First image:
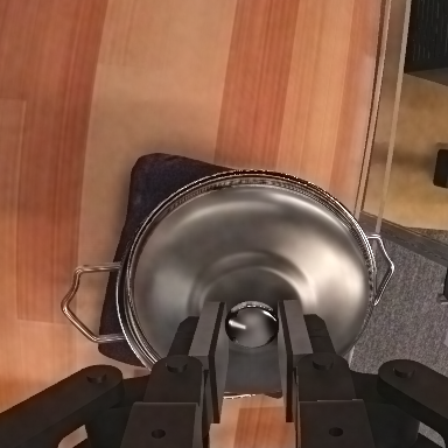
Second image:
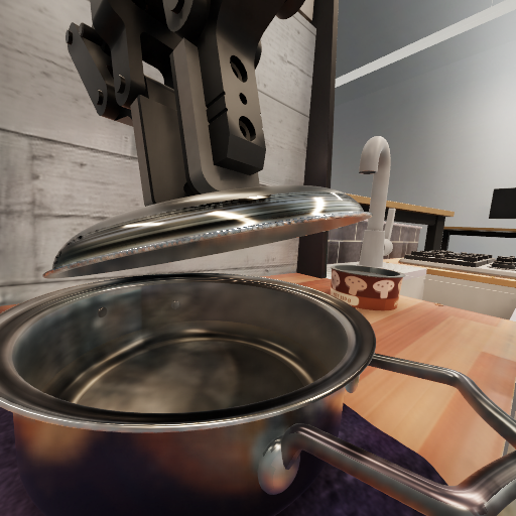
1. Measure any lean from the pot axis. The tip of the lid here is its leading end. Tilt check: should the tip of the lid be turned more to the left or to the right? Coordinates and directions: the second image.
left
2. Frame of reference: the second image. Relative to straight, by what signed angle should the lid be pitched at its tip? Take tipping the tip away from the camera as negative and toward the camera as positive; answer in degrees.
-9°
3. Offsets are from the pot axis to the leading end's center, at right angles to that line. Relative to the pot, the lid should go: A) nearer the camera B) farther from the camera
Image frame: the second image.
A
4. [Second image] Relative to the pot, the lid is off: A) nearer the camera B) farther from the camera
B
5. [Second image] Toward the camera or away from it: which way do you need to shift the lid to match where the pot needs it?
Toward
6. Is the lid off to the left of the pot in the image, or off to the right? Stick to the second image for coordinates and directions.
It's off to the right.
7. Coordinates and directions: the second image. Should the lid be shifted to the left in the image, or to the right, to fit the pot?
It should be shifted to the left.
